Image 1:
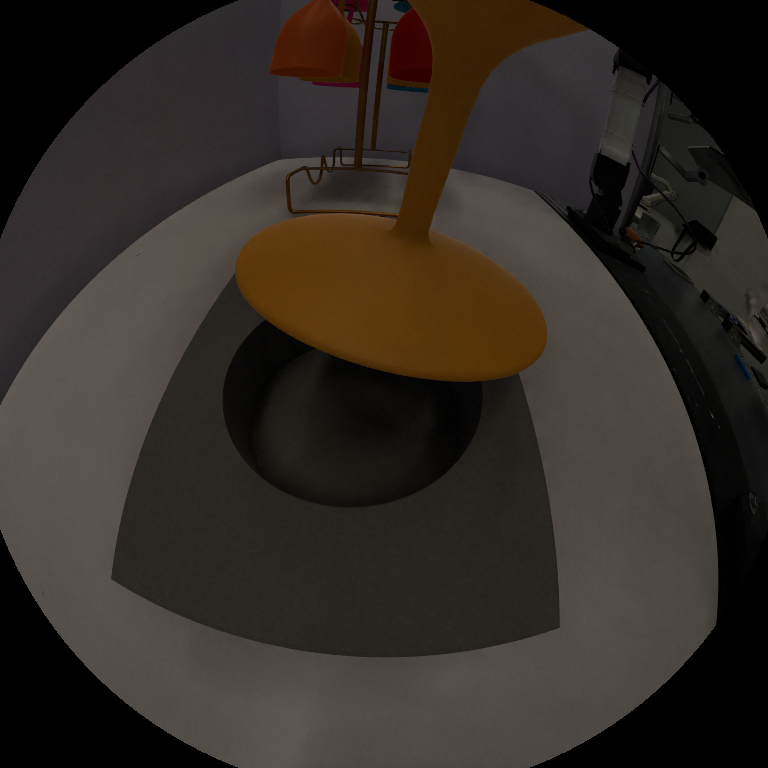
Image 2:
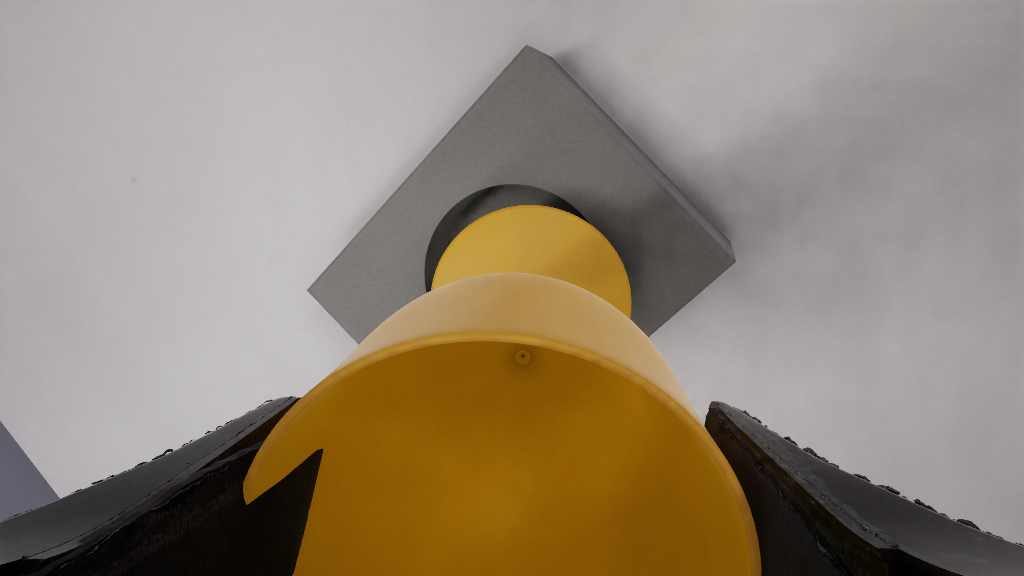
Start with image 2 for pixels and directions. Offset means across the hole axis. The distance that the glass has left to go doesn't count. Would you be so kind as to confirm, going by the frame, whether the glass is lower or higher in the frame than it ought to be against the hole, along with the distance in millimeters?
Lower, 2.4 mm
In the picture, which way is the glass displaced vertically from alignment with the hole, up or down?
Down
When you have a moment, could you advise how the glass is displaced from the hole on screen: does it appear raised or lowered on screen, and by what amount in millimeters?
Lowered, 2.4 mm
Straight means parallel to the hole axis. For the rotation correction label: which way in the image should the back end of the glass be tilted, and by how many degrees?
Left, 10°
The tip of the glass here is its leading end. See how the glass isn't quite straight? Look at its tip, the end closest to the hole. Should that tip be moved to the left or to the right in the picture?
Right
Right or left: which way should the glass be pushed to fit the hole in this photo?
It should be pushed to the left.
